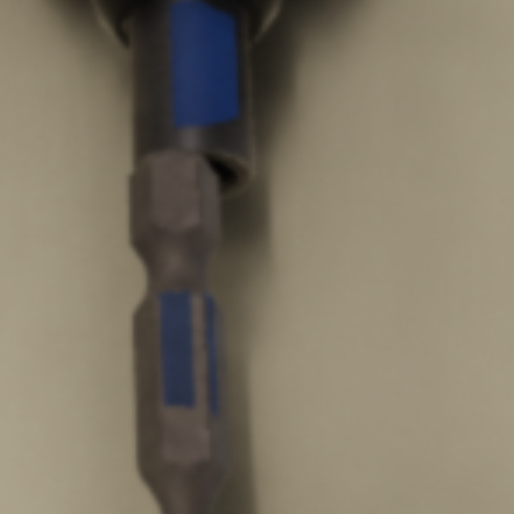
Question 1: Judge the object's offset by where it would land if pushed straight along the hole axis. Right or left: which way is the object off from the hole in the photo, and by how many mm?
Left, 2 mm
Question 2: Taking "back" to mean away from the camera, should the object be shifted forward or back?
back
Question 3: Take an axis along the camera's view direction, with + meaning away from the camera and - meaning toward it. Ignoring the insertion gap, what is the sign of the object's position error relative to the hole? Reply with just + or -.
-
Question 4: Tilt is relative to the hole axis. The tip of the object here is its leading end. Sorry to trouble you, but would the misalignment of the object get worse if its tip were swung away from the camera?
Yes
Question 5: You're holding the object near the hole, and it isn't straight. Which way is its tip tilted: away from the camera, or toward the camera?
away
